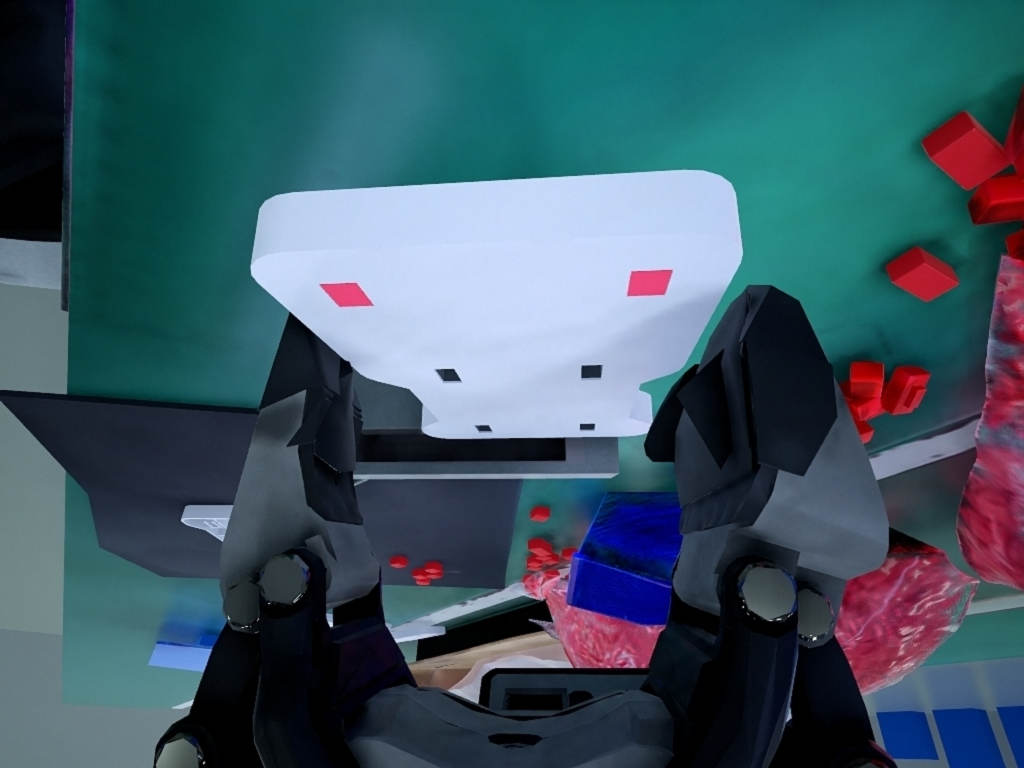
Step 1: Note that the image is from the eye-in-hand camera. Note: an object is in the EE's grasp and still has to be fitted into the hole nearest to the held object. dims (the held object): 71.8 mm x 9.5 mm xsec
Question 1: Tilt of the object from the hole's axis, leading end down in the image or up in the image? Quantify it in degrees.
Down, 6 degrees
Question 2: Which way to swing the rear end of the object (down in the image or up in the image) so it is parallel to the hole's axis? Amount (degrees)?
Down, 6 degrees
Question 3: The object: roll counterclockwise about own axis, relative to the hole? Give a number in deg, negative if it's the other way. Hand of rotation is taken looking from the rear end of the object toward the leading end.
0
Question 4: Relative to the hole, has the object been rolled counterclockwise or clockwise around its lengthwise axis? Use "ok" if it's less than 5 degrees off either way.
ok
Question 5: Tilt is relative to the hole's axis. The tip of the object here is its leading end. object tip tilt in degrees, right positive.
2
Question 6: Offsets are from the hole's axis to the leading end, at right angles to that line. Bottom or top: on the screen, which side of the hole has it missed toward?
top
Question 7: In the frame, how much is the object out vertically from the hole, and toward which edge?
6.6 mm, toward the top edge
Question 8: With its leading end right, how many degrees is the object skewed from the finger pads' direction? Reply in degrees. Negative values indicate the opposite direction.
0
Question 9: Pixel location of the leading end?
(537, 423)
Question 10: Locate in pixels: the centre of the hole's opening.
(456, 444)
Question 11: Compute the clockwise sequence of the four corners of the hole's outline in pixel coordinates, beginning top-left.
(351, 429), (565, 427), (566, 460), (349, 462)
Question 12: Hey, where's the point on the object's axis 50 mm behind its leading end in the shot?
(525, 377)
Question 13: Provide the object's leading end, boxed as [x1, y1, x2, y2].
[442, 408, 636, 439]
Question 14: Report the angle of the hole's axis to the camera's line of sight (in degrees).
11 degrees
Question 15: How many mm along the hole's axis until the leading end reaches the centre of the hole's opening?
Can't tell exactly from nearly end-on: about 0 to 9 mm. A side view would settle it.
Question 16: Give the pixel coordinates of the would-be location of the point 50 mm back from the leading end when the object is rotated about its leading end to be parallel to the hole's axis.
(531, 396)
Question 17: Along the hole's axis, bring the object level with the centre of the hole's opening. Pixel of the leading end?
(538, 424)
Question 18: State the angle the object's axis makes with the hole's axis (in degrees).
6 degrees
